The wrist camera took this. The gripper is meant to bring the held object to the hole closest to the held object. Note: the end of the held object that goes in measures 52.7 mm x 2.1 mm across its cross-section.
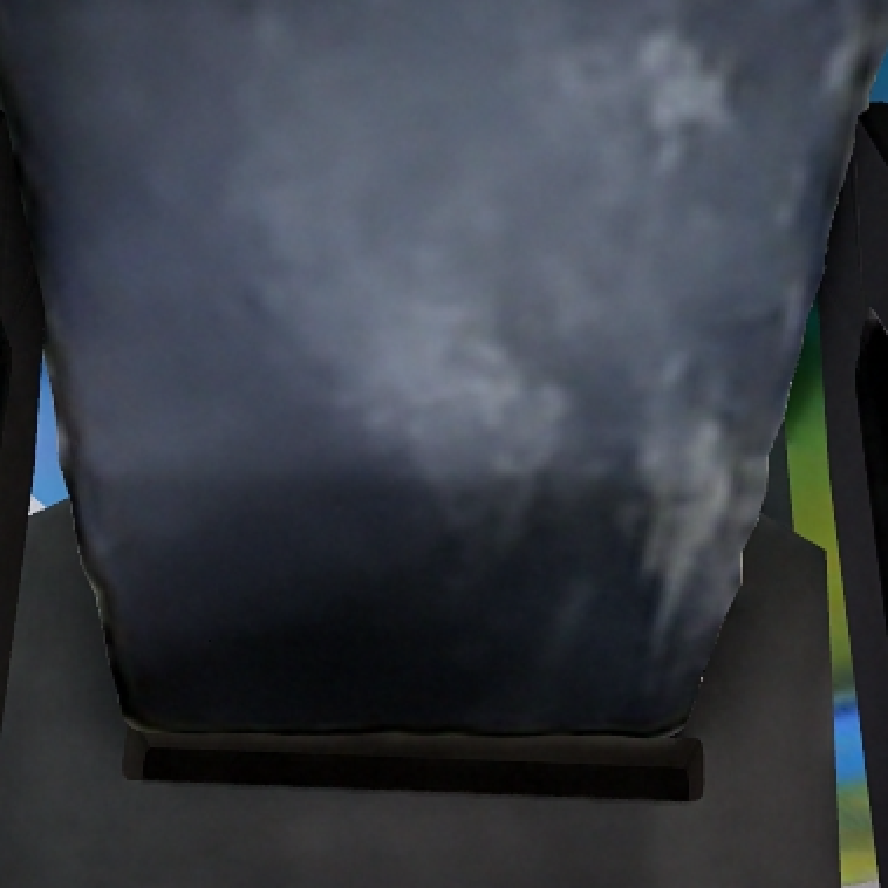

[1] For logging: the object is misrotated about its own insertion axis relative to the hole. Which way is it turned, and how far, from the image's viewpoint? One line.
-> counterclockwise 2.9 degrees

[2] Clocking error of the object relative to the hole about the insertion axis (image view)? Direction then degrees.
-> CCW 2.9 deg

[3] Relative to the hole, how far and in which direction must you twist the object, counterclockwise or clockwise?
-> Twist it 2.9° clockwise.

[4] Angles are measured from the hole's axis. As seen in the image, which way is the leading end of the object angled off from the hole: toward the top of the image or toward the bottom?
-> bottom

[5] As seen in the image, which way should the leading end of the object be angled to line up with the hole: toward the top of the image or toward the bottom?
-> top

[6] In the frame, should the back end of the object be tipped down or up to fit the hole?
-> down
